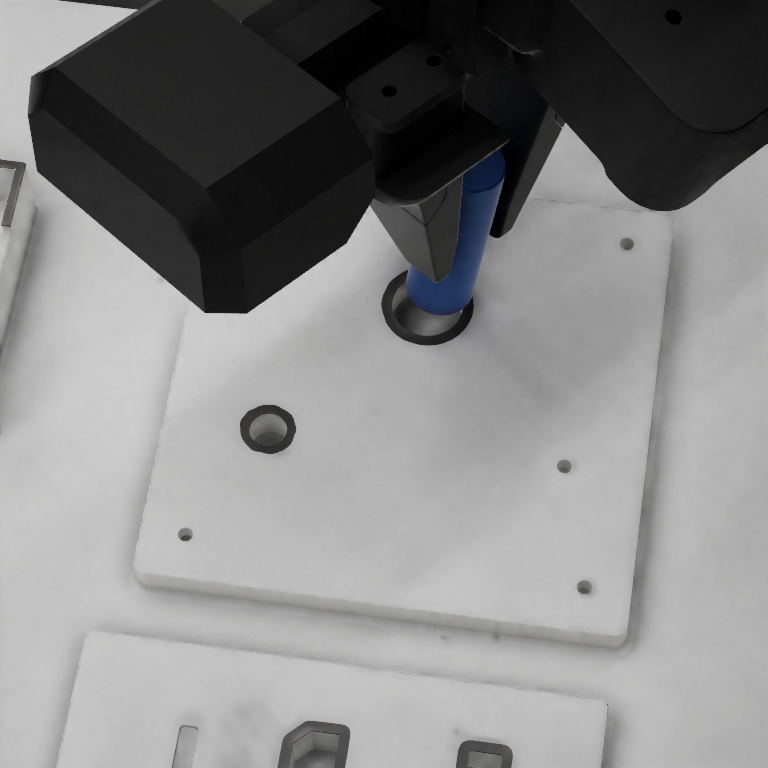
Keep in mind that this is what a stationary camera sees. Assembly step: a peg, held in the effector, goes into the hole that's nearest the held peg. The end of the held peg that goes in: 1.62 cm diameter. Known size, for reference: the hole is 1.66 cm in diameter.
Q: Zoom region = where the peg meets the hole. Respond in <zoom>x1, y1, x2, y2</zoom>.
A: <zoom>270, 160, 570, 460</zoom>
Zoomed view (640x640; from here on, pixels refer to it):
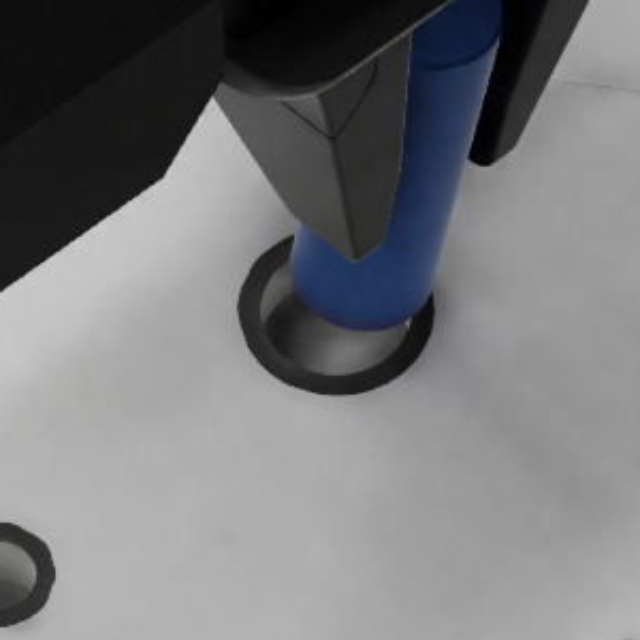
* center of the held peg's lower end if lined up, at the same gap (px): [335, 299]
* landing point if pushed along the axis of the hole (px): [360, 282]
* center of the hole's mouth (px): [335, 309]
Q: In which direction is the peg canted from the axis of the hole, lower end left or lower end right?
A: left
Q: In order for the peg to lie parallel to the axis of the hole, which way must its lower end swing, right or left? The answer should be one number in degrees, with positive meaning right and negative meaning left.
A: 7
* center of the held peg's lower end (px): [361, 273]
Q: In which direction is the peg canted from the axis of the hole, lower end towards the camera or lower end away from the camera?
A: towards
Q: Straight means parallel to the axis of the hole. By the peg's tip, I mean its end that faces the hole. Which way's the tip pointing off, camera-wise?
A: Toward the camera.
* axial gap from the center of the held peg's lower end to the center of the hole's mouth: 2 mm
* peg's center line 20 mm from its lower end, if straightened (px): [362, 179]
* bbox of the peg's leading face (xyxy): [289, 212, 432, 334]
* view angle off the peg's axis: 34°
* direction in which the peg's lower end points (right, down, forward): [-0.11, 0.51, 0.85]
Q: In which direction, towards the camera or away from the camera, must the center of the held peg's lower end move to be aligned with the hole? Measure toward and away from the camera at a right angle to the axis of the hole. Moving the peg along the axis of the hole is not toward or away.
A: towards
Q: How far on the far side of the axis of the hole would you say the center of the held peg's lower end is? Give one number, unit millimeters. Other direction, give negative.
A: 3
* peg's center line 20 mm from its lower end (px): [384, 171]
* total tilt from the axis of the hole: 7°
